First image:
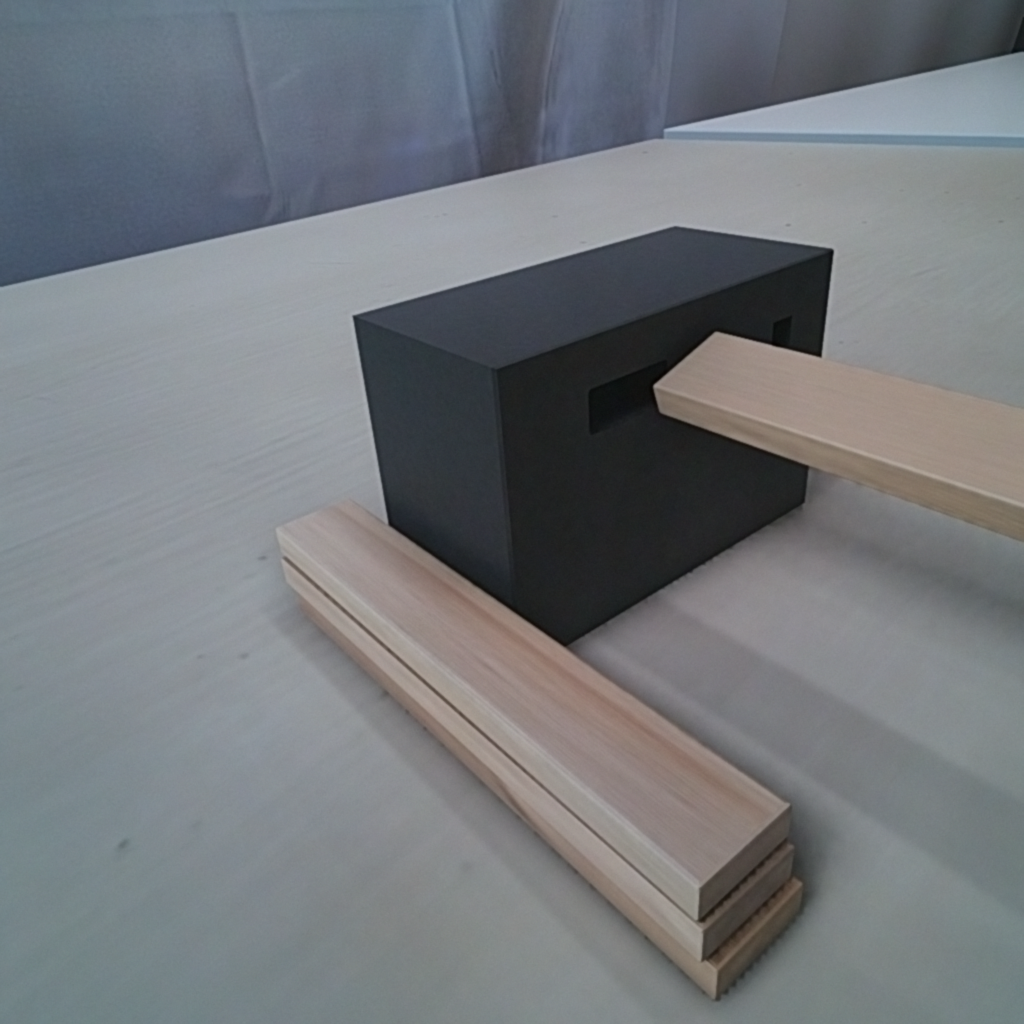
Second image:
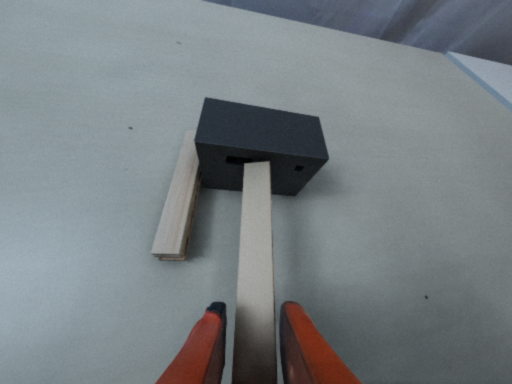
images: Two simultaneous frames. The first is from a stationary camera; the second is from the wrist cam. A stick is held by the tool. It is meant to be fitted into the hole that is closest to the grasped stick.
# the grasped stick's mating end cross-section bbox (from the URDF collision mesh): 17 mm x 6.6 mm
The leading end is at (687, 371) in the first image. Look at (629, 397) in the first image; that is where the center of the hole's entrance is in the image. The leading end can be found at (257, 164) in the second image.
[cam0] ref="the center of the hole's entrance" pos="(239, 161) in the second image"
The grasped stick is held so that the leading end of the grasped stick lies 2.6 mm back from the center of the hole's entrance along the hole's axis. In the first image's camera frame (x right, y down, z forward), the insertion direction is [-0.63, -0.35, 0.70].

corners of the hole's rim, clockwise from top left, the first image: (588, 390), (667, 358), (666, 404), (589, 437)
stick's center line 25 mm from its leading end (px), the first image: (812, 409)
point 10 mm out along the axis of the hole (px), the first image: (673, 413)
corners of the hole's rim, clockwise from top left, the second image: (225, 155), (254, 158), (252, 166), (225, 163)
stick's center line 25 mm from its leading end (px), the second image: (257, 198)
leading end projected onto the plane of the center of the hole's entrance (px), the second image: (257, 161)
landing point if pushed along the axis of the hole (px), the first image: (676, 368)
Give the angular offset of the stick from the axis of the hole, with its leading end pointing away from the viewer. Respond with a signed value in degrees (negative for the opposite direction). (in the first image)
0.4
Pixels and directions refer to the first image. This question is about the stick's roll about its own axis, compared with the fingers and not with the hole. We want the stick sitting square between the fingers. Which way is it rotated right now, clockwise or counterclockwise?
Right now it's rotated counterclockwise, by 11.6°.
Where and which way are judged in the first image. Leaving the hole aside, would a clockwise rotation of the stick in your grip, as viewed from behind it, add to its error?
No
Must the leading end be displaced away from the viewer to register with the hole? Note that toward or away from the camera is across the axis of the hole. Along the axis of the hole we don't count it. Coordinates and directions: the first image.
no
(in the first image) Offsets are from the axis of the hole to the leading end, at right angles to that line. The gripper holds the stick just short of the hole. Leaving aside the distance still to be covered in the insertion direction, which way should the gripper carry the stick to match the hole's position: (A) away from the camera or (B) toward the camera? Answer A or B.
B
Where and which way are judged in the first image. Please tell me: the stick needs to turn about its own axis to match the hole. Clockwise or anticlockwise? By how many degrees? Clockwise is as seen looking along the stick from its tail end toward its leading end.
clockwise, 18.8°
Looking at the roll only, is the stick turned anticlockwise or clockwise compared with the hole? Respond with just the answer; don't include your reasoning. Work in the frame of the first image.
anticlockwise
